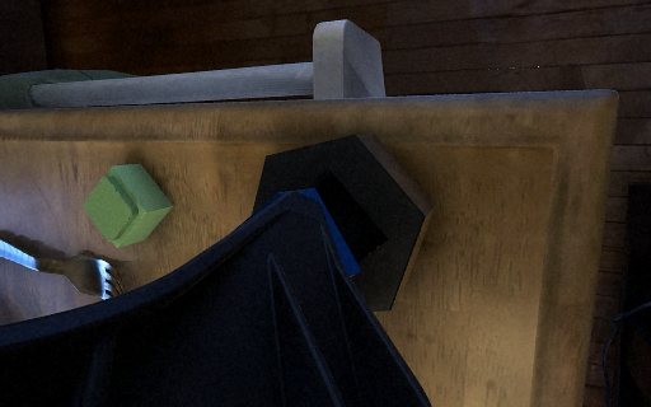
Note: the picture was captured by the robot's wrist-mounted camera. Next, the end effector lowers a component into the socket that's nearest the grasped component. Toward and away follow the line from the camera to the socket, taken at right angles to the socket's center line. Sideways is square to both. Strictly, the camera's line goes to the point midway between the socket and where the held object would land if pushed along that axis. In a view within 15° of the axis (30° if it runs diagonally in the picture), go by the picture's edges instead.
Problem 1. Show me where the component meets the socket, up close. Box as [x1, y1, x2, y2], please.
[210, 140, 470, 400]
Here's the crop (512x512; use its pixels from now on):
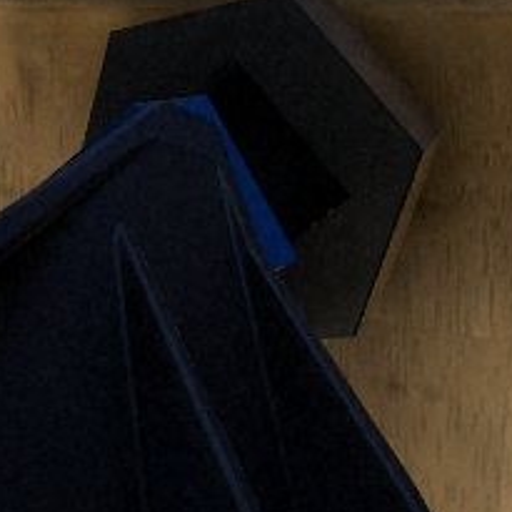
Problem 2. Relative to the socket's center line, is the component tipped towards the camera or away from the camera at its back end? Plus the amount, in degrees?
away, 8 degrees
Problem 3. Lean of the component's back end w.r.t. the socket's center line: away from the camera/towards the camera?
away
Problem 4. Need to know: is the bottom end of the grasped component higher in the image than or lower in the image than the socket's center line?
lower
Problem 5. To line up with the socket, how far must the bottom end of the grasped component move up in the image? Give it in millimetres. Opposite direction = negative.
+2
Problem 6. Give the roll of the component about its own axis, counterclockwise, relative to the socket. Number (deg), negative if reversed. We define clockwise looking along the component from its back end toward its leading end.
-7
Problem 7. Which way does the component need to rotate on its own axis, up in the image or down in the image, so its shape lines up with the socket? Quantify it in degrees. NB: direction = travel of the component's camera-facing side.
up, 7 degrees
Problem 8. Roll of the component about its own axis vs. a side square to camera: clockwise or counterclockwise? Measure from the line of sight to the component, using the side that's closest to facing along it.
counterclockwise
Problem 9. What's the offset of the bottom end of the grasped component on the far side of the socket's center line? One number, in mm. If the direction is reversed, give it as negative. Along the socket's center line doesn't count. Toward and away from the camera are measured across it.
0
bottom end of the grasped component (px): (189, 216)
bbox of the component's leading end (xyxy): [97, 93, 298, 331]
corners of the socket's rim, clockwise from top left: (117, 165), (232, 53), (350, 196), (222, 299)
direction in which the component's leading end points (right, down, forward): [0.56, -0.10, 0.82]
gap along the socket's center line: 21 mm
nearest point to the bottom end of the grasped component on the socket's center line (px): (182, 205)
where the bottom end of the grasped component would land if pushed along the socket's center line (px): (233, 190)
